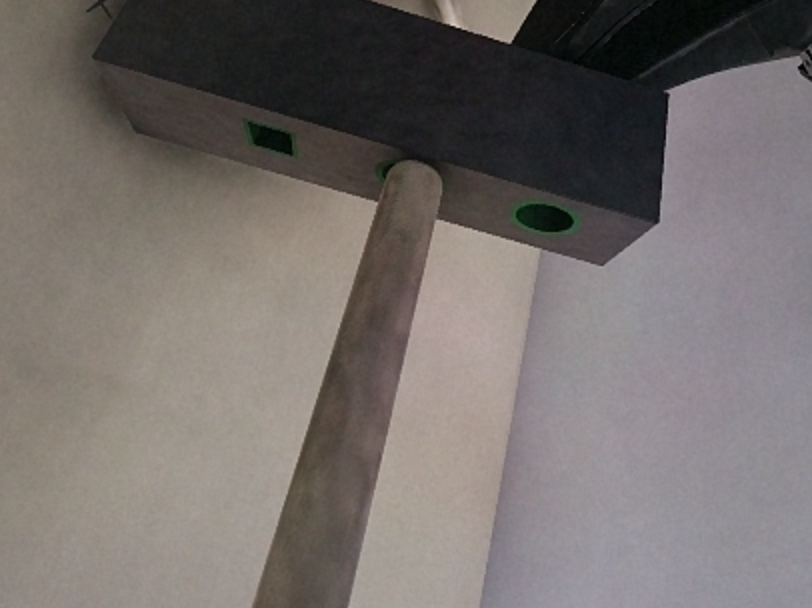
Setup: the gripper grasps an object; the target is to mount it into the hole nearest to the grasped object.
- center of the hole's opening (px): (410, 179)
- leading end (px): (416, 176)
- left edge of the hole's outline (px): (381, 171)
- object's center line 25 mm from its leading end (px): (395, 254)
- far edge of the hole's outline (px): (406, 192)
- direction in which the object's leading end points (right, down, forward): [0.16, -0.77, 0.62]
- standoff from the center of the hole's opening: 1 mm
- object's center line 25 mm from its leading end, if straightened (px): (390, 265)
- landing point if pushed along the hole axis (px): (417, 171)
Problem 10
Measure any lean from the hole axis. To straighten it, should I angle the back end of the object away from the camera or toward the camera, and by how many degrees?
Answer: Away from the camera, 14.1 degrees
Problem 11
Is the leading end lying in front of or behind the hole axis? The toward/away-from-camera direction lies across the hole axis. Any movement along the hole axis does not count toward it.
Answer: in front
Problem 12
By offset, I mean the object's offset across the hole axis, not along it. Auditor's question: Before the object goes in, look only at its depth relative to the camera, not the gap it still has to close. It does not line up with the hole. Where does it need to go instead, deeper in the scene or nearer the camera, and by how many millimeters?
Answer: Deeper in the scene, 5 mm
